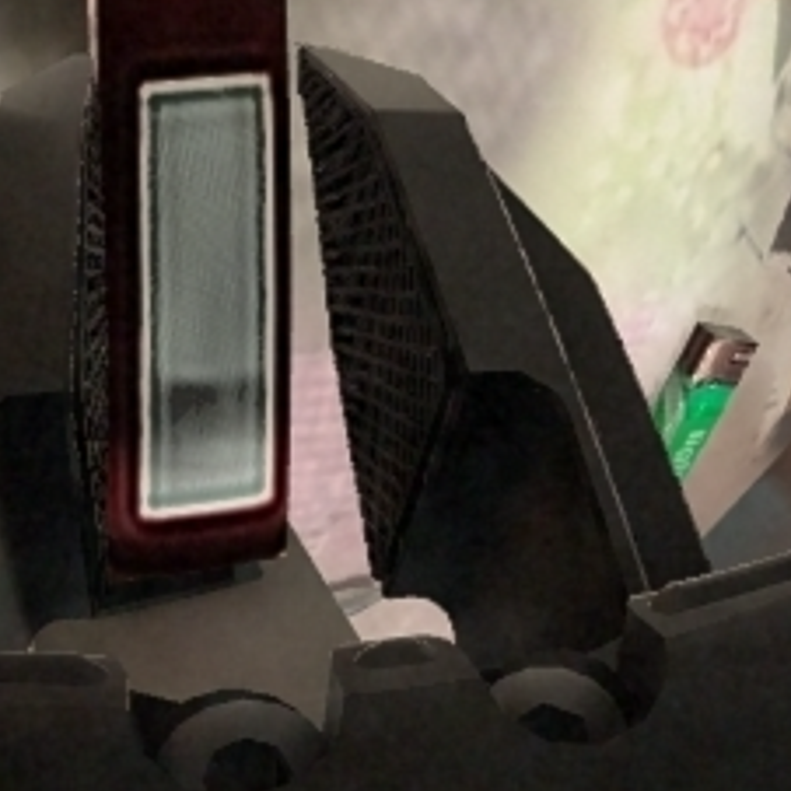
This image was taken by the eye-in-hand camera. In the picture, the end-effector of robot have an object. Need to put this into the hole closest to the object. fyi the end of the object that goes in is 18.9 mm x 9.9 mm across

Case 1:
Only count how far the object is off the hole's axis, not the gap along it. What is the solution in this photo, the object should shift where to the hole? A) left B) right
A

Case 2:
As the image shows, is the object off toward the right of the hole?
Yes

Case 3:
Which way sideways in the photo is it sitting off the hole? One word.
right

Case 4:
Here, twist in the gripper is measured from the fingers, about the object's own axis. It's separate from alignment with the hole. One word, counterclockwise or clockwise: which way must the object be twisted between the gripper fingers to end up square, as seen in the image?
clockwise

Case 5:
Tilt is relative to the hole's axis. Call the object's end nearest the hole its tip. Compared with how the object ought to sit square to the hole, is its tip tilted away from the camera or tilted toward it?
Toward it

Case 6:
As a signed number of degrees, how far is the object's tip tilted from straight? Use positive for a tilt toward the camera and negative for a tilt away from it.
+20°

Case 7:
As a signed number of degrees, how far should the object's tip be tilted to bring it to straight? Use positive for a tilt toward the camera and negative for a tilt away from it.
-20°

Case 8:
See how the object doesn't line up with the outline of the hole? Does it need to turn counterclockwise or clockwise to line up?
counterclockwise
